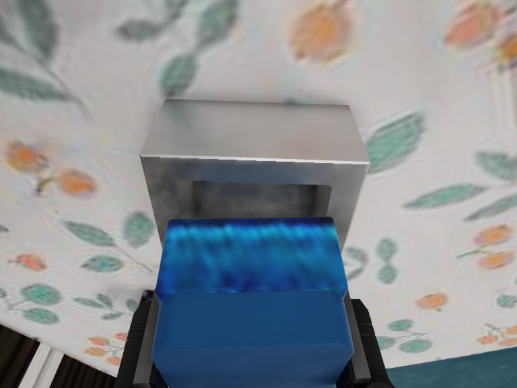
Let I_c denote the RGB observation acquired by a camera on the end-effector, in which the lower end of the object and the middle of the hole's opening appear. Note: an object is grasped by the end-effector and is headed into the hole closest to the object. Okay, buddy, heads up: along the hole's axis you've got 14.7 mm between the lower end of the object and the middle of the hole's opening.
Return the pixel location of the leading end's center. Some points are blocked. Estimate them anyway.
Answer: (251, 260)
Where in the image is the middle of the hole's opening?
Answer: (252, 234)
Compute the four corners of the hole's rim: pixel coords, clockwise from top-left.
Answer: (175, 179), (333, 185), (312, 277), (190, 273)
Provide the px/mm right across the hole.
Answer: 2.1
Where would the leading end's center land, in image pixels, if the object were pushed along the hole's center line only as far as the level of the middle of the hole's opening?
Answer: (252, 236)
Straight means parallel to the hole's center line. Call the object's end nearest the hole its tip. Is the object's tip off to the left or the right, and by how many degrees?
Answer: The left, 3°
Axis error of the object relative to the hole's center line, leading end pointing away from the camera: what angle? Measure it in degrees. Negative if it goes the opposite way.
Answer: -5
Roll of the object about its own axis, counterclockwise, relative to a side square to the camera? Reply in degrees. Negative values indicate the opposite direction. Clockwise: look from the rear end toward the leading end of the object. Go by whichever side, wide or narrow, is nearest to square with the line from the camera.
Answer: -1
